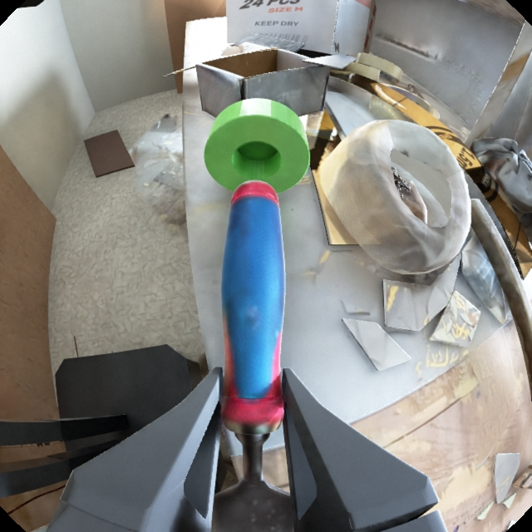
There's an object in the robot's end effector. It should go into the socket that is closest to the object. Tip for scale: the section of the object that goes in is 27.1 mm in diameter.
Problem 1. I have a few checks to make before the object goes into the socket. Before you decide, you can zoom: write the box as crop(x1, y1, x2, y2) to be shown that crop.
crop(120, 50, 450, 380)
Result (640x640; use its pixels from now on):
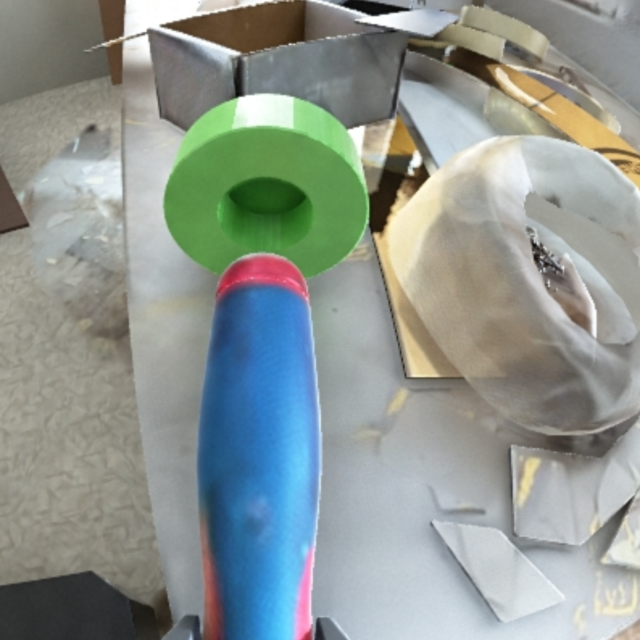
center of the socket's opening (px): (265, 216)
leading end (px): (262, 274)
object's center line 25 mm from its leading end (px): (260, 347)
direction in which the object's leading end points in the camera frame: [0.00, -0.92, 0.40]
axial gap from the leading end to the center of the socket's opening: 29.9 mm
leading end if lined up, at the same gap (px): (261, 279)

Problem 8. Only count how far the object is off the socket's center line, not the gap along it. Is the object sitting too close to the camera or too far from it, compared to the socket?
Too close

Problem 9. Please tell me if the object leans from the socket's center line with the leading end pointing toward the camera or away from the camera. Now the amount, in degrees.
4° toward

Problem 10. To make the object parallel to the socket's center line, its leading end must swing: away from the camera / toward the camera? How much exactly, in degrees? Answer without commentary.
4° away

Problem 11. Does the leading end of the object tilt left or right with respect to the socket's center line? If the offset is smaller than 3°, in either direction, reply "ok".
ok

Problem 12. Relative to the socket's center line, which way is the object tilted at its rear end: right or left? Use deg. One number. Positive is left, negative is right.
-1
